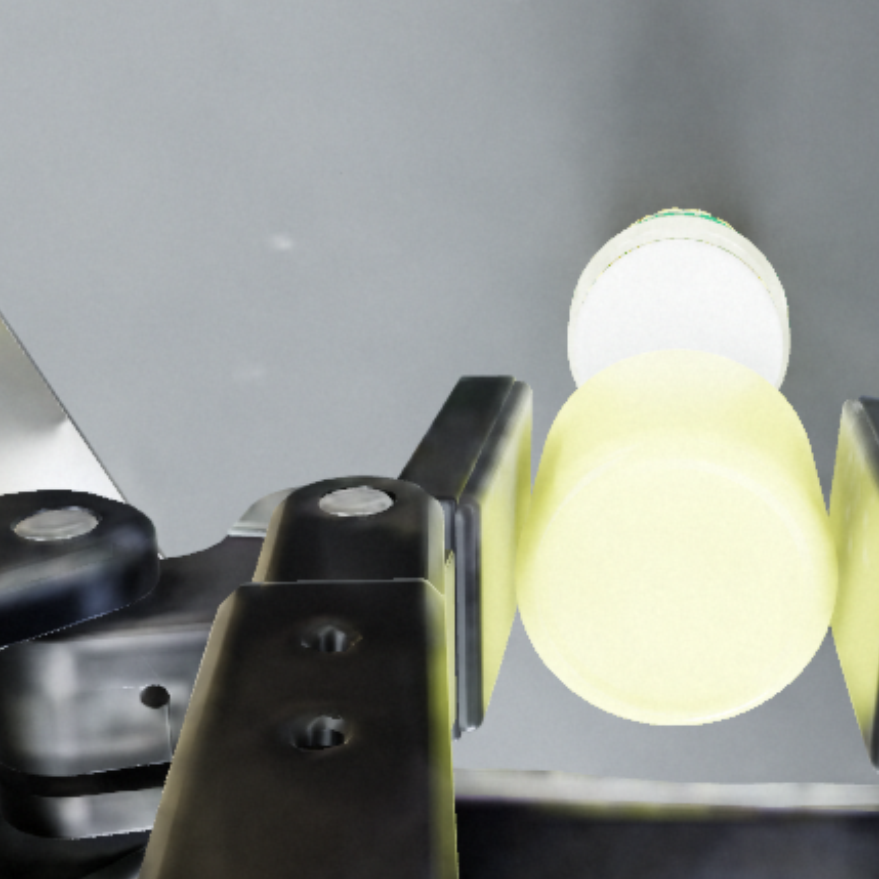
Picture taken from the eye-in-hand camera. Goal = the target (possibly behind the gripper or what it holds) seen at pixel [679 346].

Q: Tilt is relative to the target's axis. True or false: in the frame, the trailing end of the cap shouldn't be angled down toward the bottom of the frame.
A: True
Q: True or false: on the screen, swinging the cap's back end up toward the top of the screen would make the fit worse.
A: False
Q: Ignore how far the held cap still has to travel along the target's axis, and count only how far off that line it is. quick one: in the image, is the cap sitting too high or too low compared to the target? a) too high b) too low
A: b
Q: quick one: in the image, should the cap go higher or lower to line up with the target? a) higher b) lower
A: a
